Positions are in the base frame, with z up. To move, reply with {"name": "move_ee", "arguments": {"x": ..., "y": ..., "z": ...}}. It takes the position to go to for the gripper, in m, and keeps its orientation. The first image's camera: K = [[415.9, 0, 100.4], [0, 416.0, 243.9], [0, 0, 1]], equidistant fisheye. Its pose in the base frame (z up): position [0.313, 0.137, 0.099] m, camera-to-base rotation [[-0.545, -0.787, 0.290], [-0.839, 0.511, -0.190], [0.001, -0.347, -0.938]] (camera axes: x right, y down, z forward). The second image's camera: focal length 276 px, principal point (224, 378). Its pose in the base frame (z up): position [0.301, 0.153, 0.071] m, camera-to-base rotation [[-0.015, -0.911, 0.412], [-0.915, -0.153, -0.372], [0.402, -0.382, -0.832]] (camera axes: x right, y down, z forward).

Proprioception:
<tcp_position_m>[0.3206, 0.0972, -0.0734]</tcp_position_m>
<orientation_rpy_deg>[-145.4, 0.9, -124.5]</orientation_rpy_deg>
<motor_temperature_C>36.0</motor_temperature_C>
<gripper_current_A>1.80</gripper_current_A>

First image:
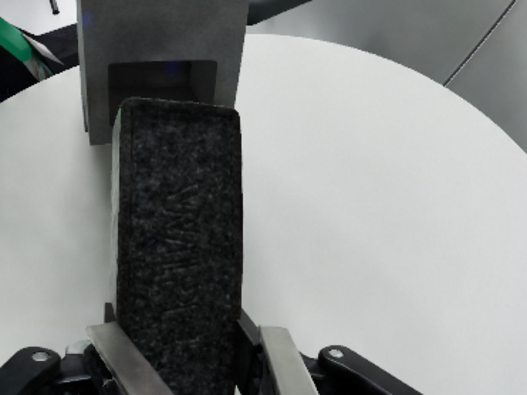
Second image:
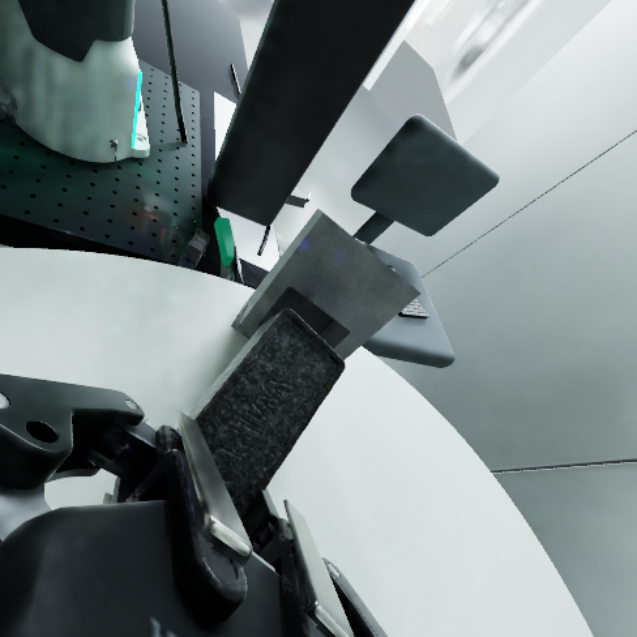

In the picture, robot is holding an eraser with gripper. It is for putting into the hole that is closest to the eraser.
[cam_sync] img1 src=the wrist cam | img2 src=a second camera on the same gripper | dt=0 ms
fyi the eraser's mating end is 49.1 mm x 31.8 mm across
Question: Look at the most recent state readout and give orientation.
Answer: [-145.4, 0.9, -124.5]
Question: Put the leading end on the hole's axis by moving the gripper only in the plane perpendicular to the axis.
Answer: {"name": "move_ee", "arguments": {"x": 0.3206, "y": 0.0974, "z": -0.0736}}
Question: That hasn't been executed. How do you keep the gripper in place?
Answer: {"name": "move_ee", "arguments": {"x": 0.3206, "y": 0.0972, "z": -0.0734}}
